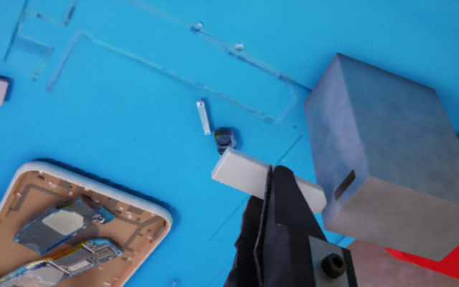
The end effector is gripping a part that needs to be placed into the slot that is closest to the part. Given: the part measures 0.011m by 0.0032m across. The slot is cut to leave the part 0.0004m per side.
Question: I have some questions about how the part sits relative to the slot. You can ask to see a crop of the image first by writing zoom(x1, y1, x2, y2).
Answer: zoom(150, 50, 370, 270)
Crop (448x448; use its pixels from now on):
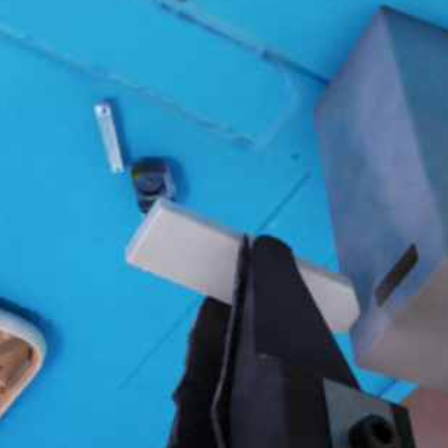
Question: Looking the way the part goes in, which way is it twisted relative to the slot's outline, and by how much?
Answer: Counterclockwise, 12.1°
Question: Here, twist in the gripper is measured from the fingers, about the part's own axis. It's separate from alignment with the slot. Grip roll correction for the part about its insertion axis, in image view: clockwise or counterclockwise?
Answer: clockwise
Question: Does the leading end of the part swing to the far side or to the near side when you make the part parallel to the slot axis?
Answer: Near side
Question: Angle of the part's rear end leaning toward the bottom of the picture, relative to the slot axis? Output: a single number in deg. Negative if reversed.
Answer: -5.7
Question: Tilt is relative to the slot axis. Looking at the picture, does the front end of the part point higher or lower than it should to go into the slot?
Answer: lower
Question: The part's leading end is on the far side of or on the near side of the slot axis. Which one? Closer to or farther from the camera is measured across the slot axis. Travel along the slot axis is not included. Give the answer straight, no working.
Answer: Far side
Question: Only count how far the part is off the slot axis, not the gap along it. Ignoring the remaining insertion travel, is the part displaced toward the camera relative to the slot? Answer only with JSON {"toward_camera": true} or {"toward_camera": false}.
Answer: {"toward_camera": false}
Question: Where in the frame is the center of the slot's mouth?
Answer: (396, 275)
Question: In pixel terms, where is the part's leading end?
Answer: (353, 316)
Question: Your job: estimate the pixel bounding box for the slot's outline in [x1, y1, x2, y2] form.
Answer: [374, 241, 418, 309]
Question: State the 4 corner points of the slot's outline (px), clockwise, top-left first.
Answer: (414, 241), (418, 260), (378, 309), (374, 290)
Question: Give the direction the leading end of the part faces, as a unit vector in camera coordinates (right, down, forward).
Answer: [0.87, 0.37, 0.33]
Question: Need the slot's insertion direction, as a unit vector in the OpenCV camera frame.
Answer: [0.92, 0.28, 0.26]
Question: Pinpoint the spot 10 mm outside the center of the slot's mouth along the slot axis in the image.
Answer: (337, 257)
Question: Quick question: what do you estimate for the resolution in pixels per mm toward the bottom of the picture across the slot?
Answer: 6.6
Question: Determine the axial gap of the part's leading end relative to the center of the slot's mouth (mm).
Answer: 1.5 mm
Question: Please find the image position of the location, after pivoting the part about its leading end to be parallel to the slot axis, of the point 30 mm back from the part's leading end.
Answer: (177, 265)
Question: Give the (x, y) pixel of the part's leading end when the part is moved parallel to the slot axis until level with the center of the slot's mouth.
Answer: (361, 318)
